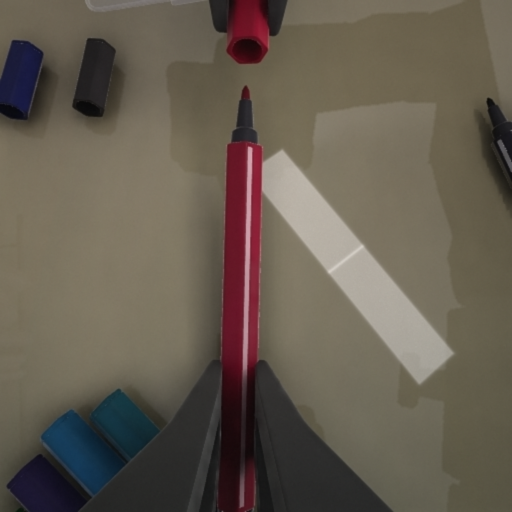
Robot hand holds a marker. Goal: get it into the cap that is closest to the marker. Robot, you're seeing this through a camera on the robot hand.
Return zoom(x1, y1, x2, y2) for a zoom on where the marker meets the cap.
zoom(150, 0, 390, 240)
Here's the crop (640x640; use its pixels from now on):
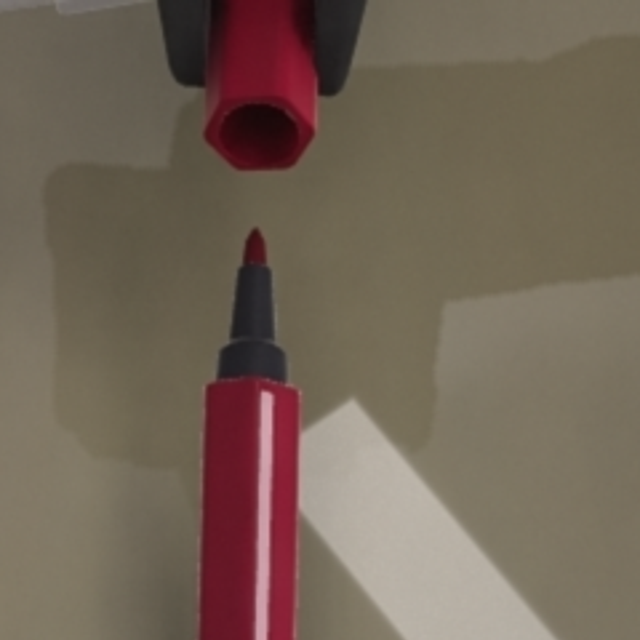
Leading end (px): (255, 227)
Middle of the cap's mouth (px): (259, 136)
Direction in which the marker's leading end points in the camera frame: [0.02, -1.00, 0.03]
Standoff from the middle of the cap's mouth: 7.7 mm
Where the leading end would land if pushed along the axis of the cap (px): (258, 163)
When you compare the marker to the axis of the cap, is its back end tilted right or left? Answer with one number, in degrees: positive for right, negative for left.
1
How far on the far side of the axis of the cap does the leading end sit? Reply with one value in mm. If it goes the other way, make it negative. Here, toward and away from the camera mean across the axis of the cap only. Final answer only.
3.9
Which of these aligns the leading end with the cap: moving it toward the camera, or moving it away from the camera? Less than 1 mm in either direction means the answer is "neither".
Toward
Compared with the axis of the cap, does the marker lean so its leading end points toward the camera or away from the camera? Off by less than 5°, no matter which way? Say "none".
Toward
